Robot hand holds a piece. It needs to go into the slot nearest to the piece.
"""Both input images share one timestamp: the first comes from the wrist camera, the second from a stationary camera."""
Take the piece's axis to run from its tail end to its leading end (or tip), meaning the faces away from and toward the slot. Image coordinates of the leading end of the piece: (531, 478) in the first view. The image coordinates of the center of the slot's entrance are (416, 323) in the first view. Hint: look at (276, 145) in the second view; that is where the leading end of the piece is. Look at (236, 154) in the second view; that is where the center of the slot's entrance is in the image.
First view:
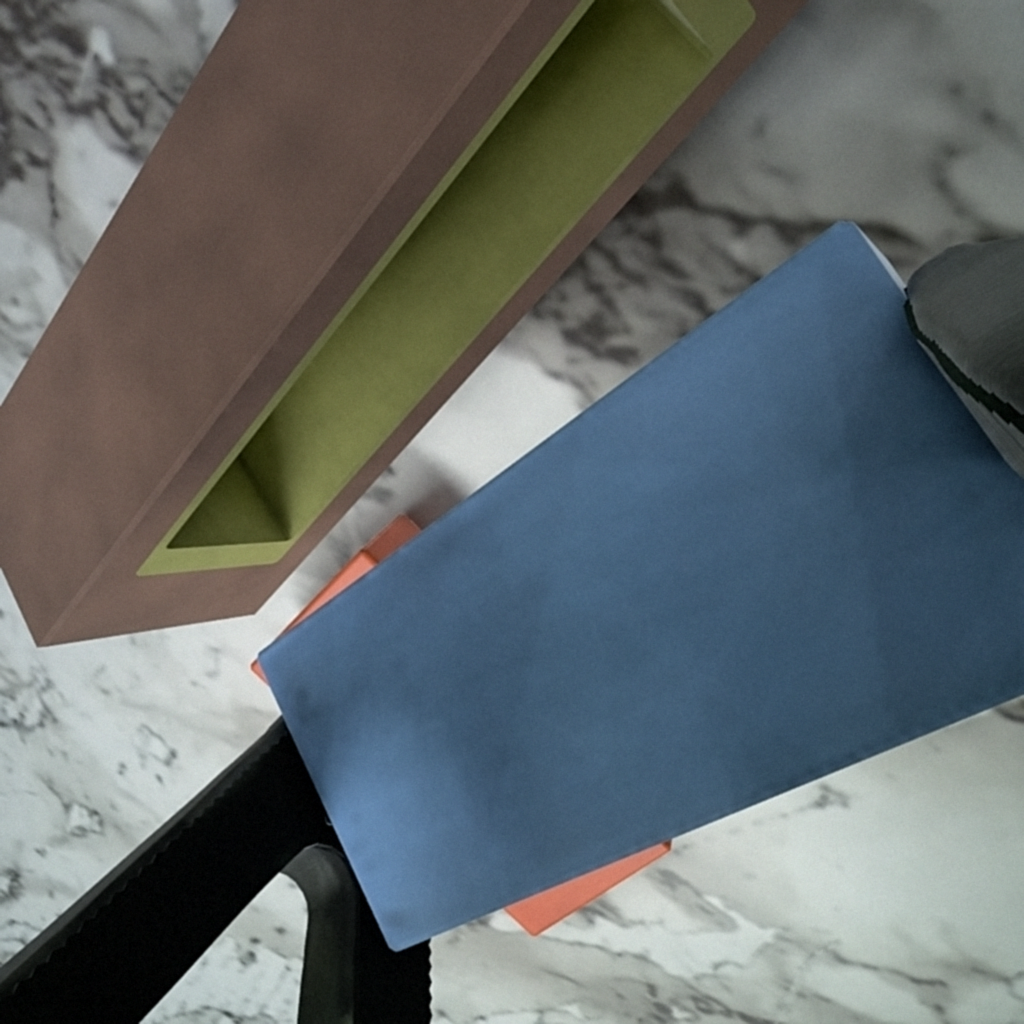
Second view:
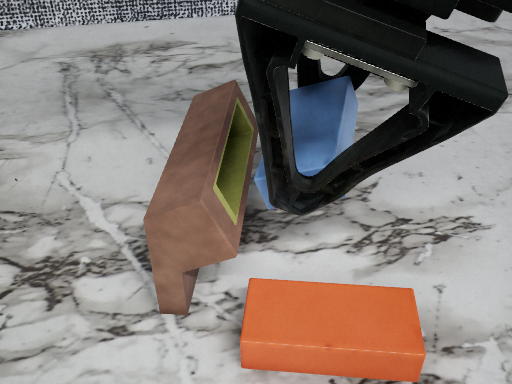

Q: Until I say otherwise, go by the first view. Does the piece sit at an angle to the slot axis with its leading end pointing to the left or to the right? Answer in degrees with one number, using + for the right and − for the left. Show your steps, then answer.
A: Leading end at (531, 478)
20 mm back along its center line: (655, 699)
If it were straight, that would be at (680, 683)
The difference has a component of 30.9 px to the left
At about 13.25 px/mm, that's 30.9 / 13.25 = 2.3 mm
Its tail end leans asin(2.3 / 20) = 7° that way, so its leading end points to the right
=> 7
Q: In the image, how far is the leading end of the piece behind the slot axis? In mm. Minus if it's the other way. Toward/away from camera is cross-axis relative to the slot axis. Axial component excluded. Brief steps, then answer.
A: The first view: leading end at (531, 478), slot at (416, 323)
The second view: leading end at (276, 145), slot at (236, 154)
Let g be the gap along the axis, d the offset away from the first view's camera, and s the offset to the right in the first view
s ≈ 0.2 mm
In the first view it looks 15.3 mm out along the axis: 0.85 g + 0.53 d = 15.3
In the second view it looks 2.0 mm across the axis (down is positive): 1.0 d - 0.07 s = 2.0
Solving: g = 16.7 mm, d = 2.0 mm
=> 2.0
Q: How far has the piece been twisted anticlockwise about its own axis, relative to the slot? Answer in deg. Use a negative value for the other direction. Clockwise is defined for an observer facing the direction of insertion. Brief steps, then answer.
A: Across its leading end, its midline runs from (307, 639) to (867, 235)
Matched to the slot, that would run from (303, 640) to (868, 237)
So it's rolled about 1° anticlockwise
=> 1
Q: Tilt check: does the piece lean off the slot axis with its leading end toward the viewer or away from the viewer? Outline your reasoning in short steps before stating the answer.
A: If it were straight, the piece would be seen about 70° from end-on
It's seen about 77° from end-on
Its tail end leans 77 - 70 = 7° away from the viewer, so its leading end points toward the viewer
=> toward
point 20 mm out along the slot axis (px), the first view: (547, 503)
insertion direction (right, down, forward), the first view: [-0.55, -0.77, 0.32]
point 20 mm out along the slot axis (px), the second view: (282, 138)
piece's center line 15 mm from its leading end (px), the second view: (313, 138)
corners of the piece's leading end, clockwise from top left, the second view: (284, 90), (295, 118), (267, 210), (252, 179)
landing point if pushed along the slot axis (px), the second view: (238, 158)
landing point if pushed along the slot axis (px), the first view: (425, 332)
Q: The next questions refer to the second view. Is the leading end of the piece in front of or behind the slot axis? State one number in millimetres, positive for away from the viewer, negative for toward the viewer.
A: 0.3
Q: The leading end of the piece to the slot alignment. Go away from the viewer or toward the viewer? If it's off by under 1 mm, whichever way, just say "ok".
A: ok
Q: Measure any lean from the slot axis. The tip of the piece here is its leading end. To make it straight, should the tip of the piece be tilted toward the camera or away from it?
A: The tip should be tilted 6° toward the camera.
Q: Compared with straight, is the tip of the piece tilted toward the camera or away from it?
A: The tip is tilted 6° away from the camera.
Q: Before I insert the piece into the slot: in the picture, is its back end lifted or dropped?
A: Dropped
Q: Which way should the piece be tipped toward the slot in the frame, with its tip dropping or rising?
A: dropping
